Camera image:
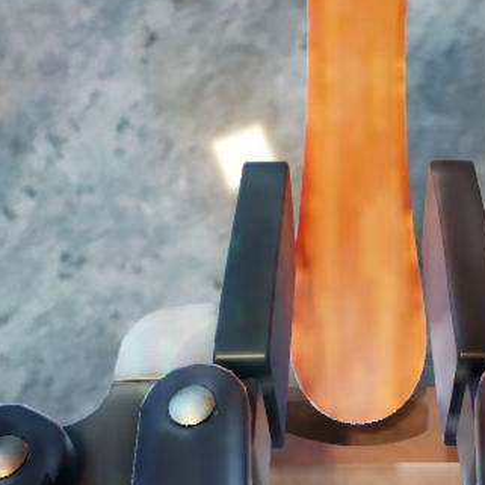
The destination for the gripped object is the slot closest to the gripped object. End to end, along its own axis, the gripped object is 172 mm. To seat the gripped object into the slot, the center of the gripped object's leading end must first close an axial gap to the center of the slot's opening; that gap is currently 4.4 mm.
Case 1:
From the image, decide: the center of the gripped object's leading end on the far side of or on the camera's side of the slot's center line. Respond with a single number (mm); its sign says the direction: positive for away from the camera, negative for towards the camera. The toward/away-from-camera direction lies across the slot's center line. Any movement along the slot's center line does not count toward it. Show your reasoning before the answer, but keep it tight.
Leading end at x=355, y=411, slot at x=354, y=422
Gap along the axis ≈ 4.4 mm
Pushed straight in, it lands at x=355, y=429
Its miss has a component of 6.6 px towards the camera
Scale that way ≈ 3.4 px/mm
Offset = 6.6 / 3.4 = 1.9 mm
So: -1.9
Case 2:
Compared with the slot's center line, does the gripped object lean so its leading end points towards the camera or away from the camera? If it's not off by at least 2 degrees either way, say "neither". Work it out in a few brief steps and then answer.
If it were straight, the gripped object would be seen about 51° from end-on
It's seen about 42° from end-on
Its rear end leans 51 - 42 = 9° towards the camera, so its leading end points away from the camera
So: Away
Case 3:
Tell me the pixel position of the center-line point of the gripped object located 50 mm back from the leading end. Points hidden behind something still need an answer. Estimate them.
x=362, y=186
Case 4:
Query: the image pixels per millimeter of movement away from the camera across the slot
3.4
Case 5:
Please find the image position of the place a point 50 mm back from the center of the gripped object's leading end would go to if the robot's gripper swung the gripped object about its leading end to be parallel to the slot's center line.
x=361, y=164
